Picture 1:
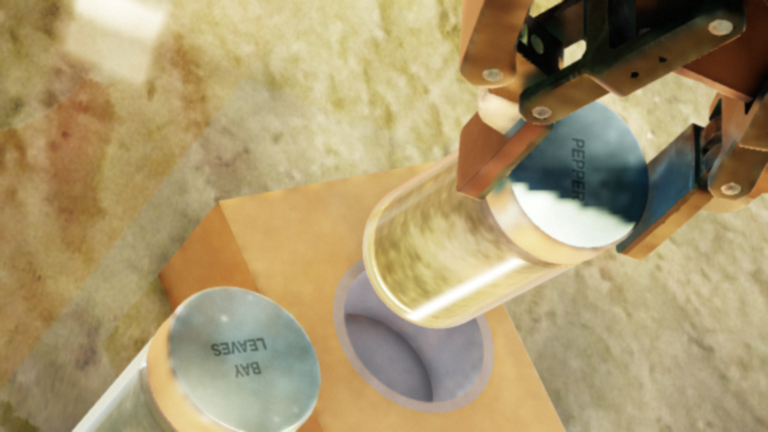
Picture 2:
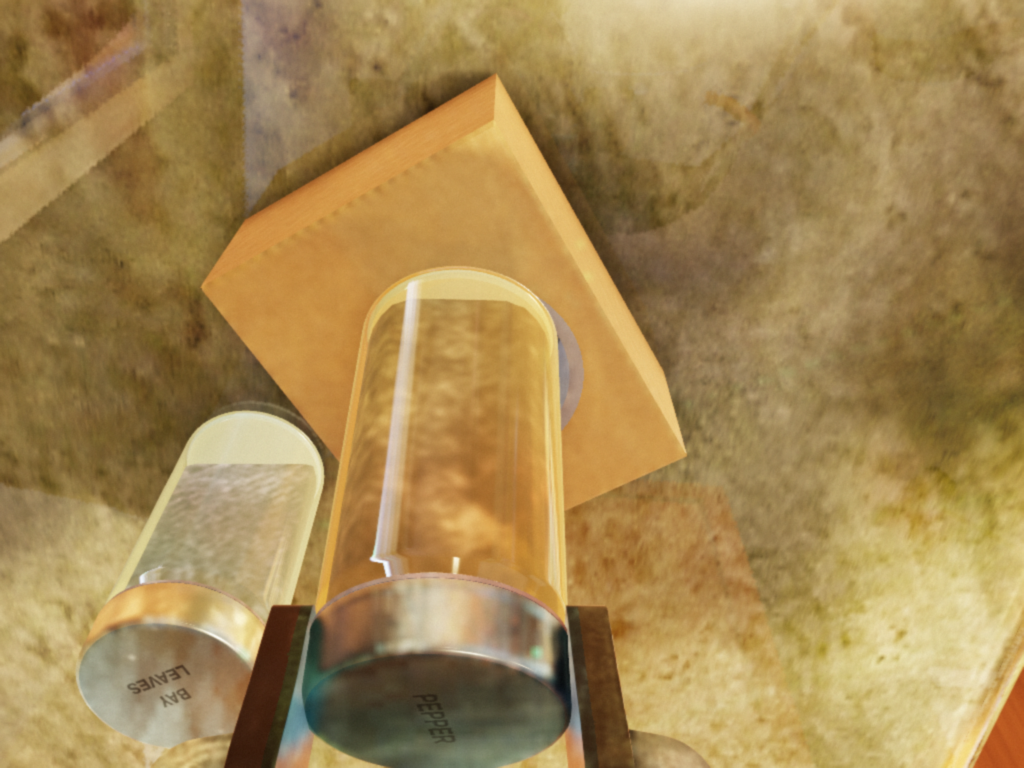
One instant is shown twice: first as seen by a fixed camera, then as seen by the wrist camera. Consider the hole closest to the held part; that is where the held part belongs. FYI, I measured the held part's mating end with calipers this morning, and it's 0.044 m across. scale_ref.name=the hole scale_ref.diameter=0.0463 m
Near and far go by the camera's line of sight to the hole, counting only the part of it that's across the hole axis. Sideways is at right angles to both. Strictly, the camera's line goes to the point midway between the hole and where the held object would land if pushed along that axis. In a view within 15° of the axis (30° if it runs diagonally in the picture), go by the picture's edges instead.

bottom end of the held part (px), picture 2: (460, 335)

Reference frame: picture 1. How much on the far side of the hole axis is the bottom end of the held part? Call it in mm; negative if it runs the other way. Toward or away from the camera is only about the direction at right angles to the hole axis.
+13

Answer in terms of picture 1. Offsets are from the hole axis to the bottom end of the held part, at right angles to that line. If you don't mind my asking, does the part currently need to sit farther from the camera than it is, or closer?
closer
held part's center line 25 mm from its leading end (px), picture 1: (465, 235)
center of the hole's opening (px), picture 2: (476, 377)
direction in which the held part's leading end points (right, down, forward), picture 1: [-0.42, 0.27, 0.87]
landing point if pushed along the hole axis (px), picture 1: (407, 277)
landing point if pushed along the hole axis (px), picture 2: (463, 312)
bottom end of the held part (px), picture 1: (427, 257)
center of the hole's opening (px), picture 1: (414, 331)

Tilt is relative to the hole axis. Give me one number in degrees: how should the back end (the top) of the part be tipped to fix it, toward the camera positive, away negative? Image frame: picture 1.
-13°

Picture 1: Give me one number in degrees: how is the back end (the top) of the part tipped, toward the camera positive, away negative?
+13°
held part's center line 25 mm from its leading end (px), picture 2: (455, 416)
